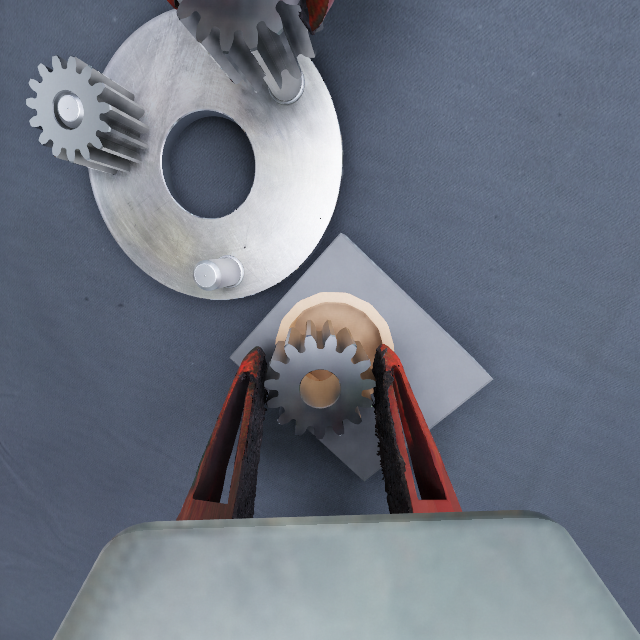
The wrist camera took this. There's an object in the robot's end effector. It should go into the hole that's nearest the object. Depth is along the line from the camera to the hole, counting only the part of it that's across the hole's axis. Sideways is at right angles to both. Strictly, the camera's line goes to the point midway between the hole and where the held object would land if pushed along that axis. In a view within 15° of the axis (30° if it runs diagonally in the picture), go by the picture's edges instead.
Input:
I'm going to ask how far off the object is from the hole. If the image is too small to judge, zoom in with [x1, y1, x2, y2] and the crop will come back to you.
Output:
[230, 260, 460, 490]
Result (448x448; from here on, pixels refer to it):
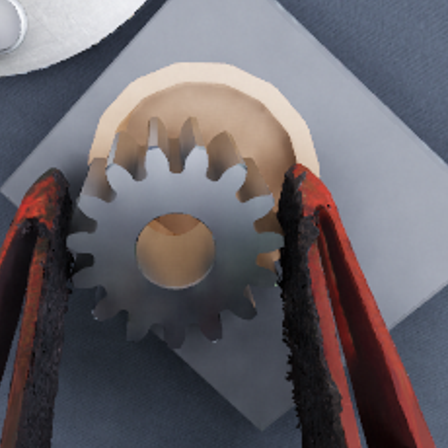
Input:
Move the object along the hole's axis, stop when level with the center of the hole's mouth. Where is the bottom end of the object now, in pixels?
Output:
x=179, y=189
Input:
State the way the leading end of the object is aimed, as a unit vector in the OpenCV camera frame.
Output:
[-0.03, -0.22, 0.98]
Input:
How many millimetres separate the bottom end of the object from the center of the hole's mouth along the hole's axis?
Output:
10.1 mm
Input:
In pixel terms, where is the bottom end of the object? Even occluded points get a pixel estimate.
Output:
x=172, y=204
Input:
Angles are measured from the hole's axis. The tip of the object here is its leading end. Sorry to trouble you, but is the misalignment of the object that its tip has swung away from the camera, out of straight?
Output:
Yes
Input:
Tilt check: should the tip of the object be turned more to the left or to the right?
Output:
right
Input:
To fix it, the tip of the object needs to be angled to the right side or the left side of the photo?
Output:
It needs to be angled to the right side.
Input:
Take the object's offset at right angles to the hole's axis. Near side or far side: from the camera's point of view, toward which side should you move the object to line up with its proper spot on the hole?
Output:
Near side
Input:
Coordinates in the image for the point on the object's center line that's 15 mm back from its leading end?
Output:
x=174, y=230
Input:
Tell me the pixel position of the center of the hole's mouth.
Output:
x=200, y=176
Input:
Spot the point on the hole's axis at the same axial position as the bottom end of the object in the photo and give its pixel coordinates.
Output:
x=195, y=190
